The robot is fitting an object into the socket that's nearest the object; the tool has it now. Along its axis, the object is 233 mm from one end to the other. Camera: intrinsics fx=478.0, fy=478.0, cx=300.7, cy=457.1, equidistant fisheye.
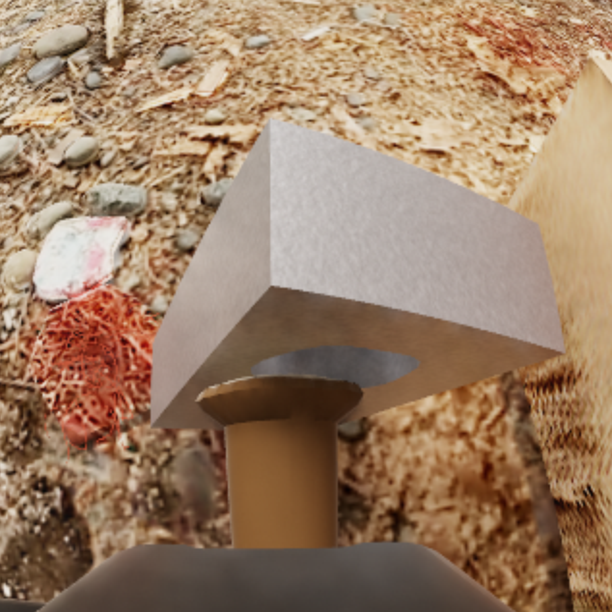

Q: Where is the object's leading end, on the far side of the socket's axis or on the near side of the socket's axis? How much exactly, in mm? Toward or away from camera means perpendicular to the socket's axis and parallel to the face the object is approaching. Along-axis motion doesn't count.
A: Unclear from this view: somewhere between 3.0 mm to the near side and 7.0 mm to the far side. I'd look again from closer, or from another side.

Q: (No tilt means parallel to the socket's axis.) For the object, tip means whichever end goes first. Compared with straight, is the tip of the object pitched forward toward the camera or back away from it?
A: The tip is pitched forward toward the camera.

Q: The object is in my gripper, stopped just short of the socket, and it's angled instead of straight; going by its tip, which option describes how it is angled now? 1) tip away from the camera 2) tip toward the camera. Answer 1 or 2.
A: 2
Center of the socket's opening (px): (335, 372)
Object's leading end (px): (279, 381)
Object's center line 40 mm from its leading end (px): (283, 505)
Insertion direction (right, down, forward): [-0.03, -0.99, 0.10]
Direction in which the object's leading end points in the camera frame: [-0.04, -1.00, 0.04]
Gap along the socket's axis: 2.7 mm
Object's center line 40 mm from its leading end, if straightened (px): (283, 505)
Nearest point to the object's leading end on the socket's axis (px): (335, 380)
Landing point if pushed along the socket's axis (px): (279, 373)
